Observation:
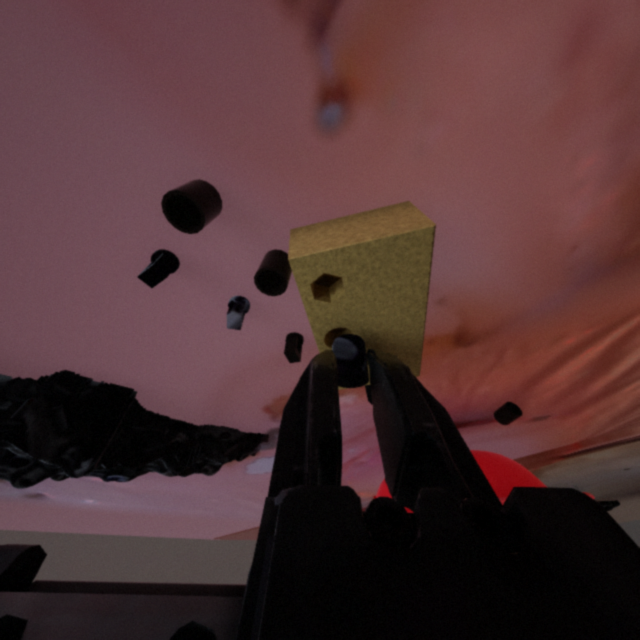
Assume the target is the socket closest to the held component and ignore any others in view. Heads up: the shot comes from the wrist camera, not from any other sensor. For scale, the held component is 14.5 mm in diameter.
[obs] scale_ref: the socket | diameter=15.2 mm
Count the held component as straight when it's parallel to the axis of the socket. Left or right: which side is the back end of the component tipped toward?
Left
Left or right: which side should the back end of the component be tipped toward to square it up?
Right
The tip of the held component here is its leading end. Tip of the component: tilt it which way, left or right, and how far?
6° to the left
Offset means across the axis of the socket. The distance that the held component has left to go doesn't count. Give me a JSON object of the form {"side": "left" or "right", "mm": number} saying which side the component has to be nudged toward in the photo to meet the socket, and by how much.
{"side": "left", "mm": 4.0}
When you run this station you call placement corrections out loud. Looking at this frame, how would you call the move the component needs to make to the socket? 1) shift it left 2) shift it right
1
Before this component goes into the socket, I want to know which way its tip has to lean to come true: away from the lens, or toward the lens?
Away from the lens
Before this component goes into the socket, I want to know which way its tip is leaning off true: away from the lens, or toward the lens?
Toward the lens
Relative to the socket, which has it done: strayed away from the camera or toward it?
toward
